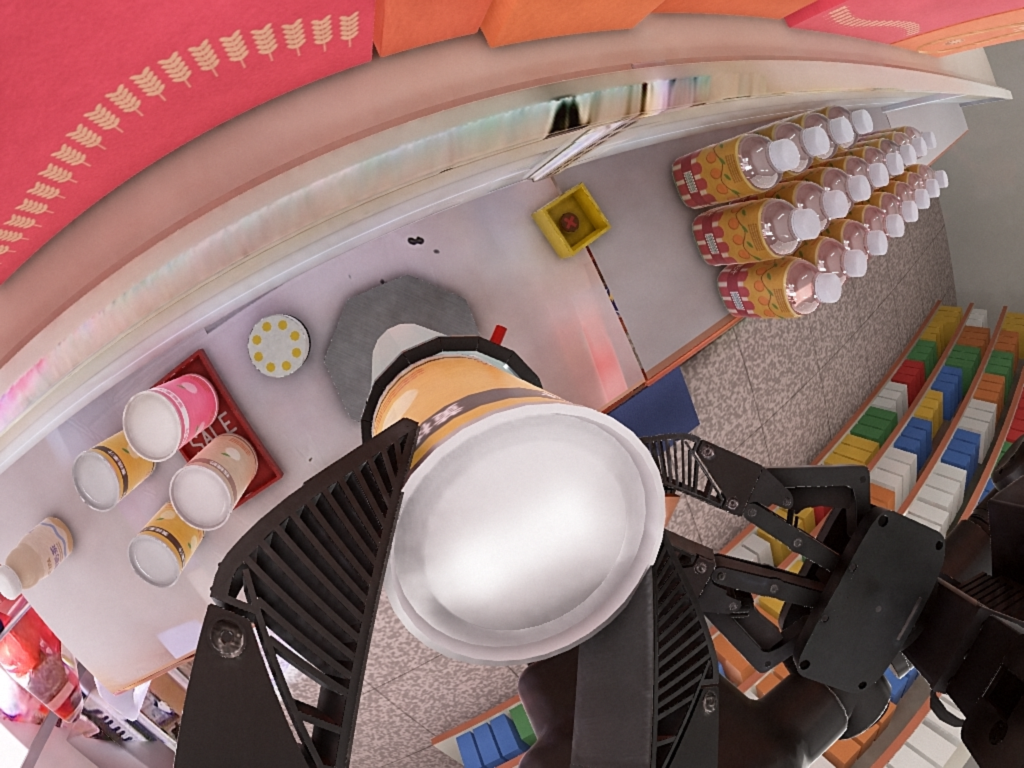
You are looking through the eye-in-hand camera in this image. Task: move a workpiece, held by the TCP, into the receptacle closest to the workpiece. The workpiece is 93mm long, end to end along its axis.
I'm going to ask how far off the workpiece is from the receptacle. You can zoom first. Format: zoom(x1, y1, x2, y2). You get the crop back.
zoom(220, 260, 620, 660)
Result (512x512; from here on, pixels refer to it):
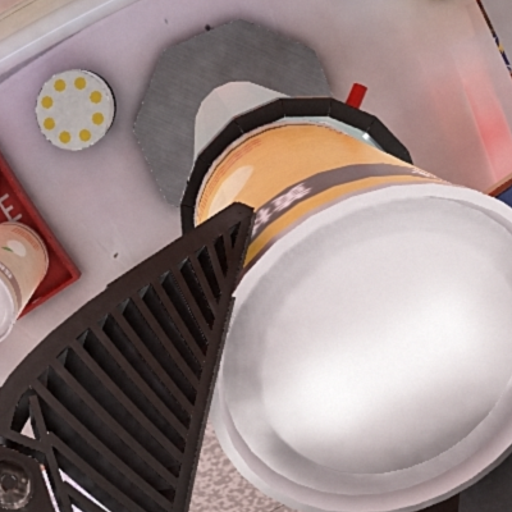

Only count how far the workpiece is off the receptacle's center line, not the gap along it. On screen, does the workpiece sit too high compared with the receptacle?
Yes

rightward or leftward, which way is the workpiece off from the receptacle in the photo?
leftward

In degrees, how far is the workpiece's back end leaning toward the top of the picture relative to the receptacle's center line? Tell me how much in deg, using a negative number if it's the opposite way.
-0.2

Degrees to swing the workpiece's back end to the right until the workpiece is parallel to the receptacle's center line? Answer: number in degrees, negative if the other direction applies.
-0.7

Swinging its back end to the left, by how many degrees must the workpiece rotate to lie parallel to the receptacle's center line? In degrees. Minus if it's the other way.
+0.7
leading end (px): [295, 220]
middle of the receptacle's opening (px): [307, 223]
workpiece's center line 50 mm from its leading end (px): [337, 280]
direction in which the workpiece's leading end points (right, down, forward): [-0.31, -0.16, 0.94]
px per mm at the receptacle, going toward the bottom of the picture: 3.1
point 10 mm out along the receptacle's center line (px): [314, 232]
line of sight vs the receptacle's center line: 19.0 degrees
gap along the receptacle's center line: 3.5 mm
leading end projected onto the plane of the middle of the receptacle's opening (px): [293, 217]
